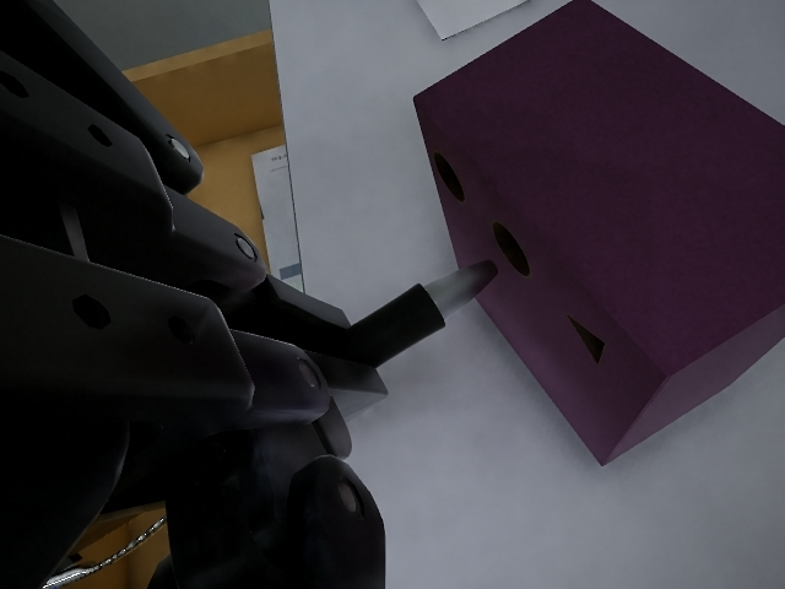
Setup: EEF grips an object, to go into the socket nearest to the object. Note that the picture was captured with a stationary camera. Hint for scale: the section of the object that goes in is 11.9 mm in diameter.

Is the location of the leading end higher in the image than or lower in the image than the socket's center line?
lower
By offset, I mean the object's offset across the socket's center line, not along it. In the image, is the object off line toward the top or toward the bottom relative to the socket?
Toward the bottom
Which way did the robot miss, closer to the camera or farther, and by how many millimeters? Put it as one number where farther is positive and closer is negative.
+3.6 mm
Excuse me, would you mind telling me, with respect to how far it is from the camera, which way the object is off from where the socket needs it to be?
Too far from the camera
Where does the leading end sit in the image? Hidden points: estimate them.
(494, 266)
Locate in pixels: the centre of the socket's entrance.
(510, 249)
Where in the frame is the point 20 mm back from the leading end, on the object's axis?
(421, 311)
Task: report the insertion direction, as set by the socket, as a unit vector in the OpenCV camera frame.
[0.85, -0.53, 0.03]
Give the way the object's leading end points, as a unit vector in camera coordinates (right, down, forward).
[0.85, -0.52, 0.04]
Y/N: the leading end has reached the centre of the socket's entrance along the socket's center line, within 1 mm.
no
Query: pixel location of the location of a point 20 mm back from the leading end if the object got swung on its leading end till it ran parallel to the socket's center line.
(421, 311)
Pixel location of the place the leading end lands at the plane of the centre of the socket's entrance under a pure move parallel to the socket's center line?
(510, 256)
